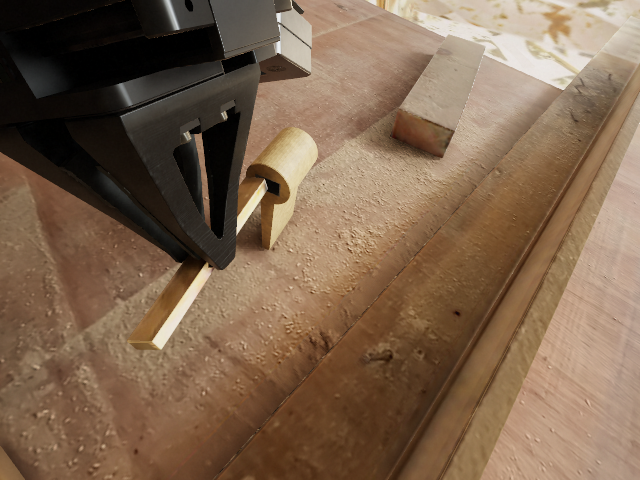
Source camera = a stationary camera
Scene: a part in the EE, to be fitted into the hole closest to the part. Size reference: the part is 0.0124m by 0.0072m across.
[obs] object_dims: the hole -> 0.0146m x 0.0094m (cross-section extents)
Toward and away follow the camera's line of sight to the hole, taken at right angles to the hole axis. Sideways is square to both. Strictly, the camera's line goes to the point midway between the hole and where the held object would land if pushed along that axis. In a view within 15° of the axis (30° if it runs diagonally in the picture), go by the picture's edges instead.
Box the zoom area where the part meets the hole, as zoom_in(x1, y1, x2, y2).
zoom_in(200, 130, 300, 230)
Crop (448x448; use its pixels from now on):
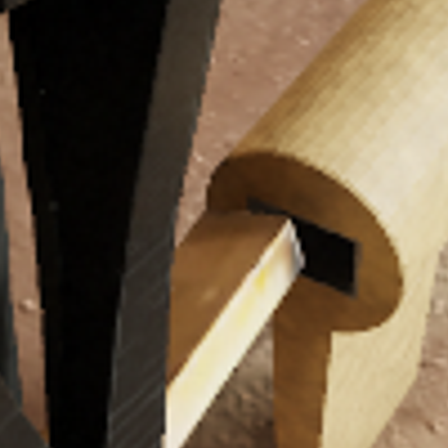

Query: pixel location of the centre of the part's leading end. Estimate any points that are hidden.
(257, 233)

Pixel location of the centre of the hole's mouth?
(302, 247)

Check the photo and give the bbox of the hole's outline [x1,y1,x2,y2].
[251, 198, 356, 295]

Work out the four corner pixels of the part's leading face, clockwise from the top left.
(204, 206), (293, 212), (309, 260), (222, 252)

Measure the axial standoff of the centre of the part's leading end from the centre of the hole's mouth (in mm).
2.7

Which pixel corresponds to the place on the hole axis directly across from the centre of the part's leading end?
(292, 261)

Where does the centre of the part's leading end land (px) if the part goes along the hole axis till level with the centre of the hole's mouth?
(267, 220)

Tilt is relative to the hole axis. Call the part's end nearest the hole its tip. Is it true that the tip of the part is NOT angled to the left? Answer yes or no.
no

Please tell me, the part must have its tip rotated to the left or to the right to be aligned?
To the right.

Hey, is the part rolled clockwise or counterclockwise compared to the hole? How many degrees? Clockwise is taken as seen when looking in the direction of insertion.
19° counterclockwise
